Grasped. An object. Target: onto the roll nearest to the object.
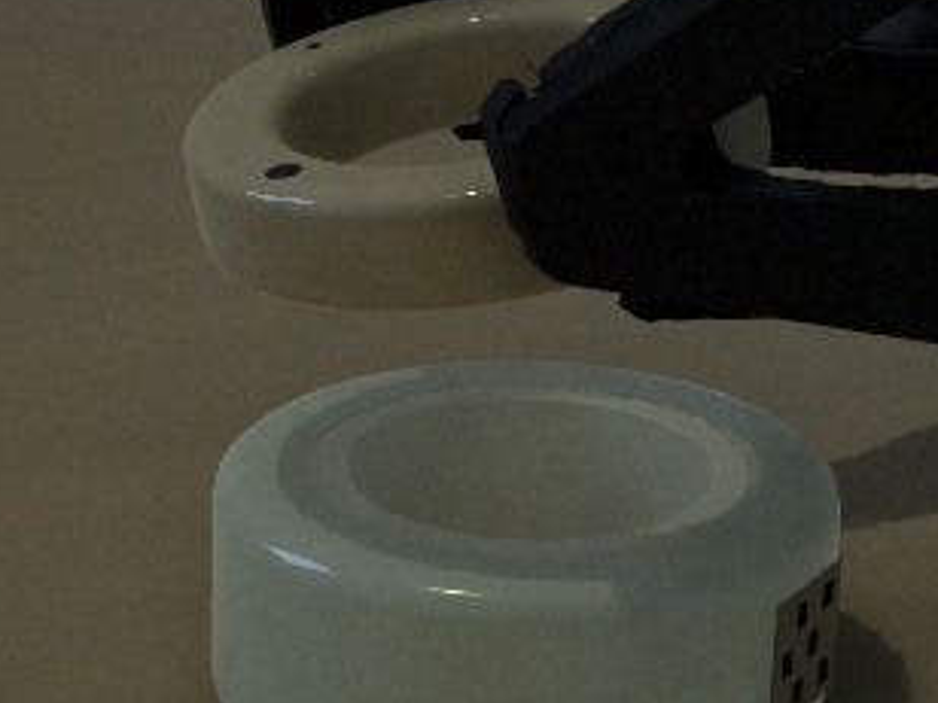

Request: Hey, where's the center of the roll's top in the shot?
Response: [532, 464]
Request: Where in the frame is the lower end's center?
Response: [491, 194]
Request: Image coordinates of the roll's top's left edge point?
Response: [216, 456]
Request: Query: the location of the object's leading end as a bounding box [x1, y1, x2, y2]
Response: [206, 86, 774, 320]
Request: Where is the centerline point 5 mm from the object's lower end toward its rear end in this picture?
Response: [479, 127]
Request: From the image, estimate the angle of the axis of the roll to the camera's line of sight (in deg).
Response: 67
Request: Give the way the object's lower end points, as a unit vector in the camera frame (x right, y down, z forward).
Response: [0.10, 0.91, 0.41]
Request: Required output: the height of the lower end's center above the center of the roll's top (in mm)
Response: 20.7
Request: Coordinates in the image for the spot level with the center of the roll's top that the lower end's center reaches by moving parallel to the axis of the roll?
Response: [482, 473]
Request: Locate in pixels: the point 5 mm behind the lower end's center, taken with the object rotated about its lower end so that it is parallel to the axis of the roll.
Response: [494, 124]
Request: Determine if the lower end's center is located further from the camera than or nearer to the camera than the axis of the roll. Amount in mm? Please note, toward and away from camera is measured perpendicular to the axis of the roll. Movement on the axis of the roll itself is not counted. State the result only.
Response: 1.8 mm nearer
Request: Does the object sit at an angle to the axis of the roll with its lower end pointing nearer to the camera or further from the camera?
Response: further
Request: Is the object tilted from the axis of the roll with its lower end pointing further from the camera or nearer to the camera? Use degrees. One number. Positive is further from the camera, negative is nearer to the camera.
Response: 4
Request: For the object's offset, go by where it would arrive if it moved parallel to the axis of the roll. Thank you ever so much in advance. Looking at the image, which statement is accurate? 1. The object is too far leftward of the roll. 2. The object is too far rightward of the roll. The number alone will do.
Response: 1
